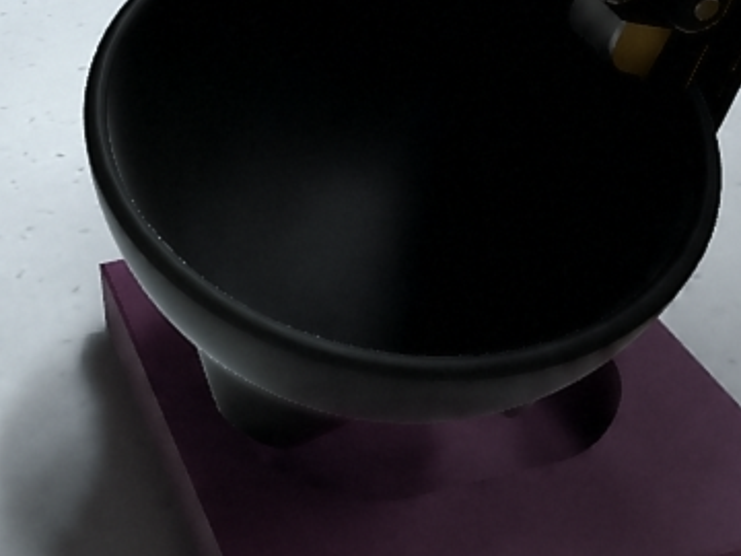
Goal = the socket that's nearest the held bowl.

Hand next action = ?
Swing the held bowl's top 8.1 degrees to the left and 15.6 degrees away from the viewer, pivoting on its bottom. Move the held bowl 11 mm to the right and 5 mm toward the viewer. Then slide it straight in.
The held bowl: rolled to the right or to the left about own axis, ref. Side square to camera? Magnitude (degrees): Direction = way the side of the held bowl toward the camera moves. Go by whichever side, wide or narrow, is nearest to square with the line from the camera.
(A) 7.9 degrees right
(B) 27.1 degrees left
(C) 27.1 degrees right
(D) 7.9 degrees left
C
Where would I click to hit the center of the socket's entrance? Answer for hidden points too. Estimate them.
[401, 352]
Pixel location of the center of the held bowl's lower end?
[351, 296]
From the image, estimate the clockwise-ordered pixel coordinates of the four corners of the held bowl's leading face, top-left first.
[159, 193], [454, 154], [568, 412], [230, 462]
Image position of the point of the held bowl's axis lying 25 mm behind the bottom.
[367, 227]
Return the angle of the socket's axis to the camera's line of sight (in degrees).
49.8
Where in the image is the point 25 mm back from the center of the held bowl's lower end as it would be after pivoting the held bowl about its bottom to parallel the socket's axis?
[351, 205]
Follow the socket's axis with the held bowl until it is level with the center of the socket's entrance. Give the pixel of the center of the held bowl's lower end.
[351, 337]
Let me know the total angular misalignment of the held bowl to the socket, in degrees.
17.5
